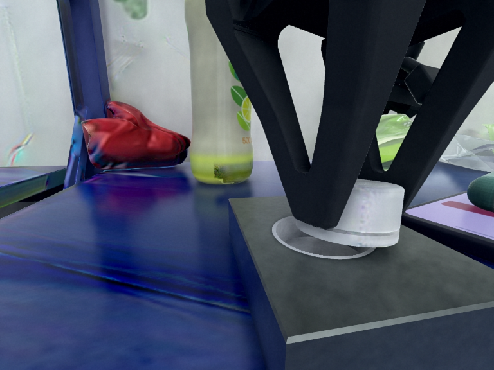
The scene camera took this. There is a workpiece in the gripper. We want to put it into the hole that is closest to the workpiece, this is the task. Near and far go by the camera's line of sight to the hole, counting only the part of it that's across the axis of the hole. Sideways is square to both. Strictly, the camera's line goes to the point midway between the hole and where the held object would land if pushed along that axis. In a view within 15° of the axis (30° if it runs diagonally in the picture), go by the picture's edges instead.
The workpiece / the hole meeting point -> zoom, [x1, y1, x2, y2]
[224, 100, 494, 370]
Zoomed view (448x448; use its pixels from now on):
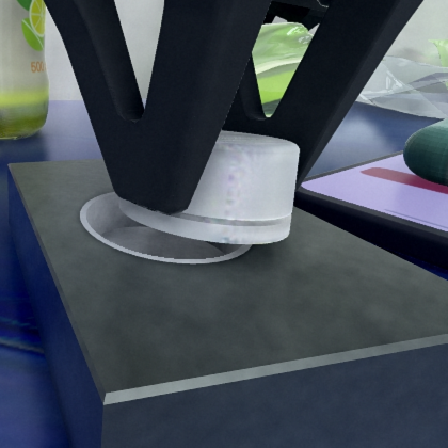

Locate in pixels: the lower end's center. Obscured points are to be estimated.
(197, 213)

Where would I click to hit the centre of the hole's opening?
(161, 219)

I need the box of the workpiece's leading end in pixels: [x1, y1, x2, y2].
[119, 192, 289, 244]

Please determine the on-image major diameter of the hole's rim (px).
162 px

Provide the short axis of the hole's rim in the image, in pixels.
64 px

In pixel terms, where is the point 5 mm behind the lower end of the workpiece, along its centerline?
(200, 189)

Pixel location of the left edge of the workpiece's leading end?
(120, 201)

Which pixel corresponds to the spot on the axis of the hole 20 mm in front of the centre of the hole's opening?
(169, 126)

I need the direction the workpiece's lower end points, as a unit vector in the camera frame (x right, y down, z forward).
[-0.05, 0.99, 0.13]

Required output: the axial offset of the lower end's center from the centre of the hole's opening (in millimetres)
3.0 mm

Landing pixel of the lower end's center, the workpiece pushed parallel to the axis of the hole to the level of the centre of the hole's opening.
(196, 227)

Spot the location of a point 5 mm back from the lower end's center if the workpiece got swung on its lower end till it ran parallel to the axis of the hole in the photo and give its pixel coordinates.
(200, 190)

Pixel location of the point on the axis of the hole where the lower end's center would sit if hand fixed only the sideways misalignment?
(162, 206)

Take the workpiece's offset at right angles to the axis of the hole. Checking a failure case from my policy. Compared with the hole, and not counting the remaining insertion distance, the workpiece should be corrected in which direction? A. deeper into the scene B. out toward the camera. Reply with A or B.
A

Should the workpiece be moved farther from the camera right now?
Yes

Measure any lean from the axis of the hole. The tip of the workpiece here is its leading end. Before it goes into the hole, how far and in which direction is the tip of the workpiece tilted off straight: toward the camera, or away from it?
7° toward the camera

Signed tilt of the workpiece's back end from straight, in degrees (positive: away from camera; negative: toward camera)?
+7°
